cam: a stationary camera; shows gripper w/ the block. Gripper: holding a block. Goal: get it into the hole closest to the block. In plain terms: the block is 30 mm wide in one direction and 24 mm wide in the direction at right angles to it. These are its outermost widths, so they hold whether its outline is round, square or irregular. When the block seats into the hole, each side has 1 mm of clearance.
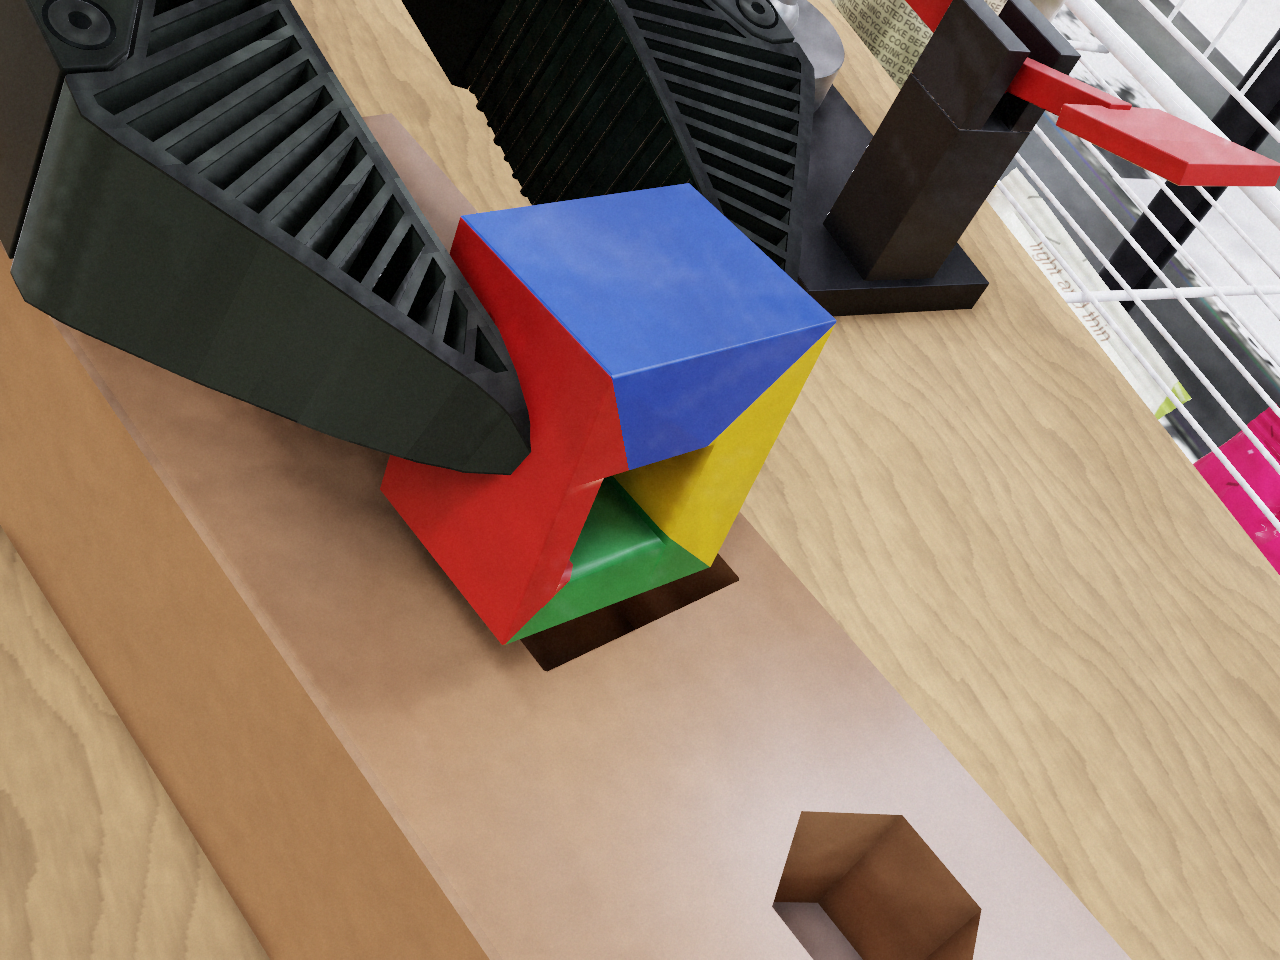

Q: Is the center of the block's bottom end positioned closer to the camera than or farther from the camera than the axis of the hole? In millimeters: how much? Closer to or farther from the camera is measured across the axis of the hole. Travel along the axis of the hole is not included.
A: 9 mm closer
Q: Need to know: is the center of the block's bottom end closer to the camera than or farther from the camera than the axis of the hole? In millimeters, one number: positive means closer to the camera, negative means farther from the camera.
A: 9
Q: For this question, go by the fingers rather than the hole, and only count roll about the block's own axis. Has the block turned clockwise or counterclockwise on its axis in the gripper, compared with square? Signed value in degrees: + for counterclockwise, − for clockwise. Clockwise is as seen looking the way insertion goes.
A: 0
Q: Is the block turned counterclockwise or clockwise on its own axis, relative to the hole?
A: clockwise
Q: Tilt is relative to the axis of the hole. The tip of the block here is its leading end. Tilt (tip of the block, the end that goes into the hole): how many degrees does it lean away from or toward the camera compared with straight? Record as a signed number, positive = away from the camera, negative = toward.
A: -4°
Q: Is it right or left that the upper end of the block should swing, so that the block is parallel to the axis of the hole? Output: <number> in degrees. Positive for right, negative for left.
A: 4
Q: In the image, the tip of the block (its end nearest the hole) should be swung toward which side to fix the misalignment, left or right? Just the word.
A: left
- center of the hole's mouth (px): x=582, y=542
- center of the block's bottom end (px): x=548, y=529
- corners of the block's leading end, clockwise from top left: x=377, y=489, x=588, y=431, x=711, y=567, x=501, y=647
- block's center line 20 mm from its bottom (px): x=603, y=394
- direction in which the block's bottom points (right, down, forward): [-0.32, 0.71, 0.62]
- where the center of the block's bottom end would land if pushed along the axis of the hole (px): x=524, y=576
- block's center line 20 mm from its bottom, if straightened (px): x=612, y=406
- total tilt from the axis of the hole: 5°
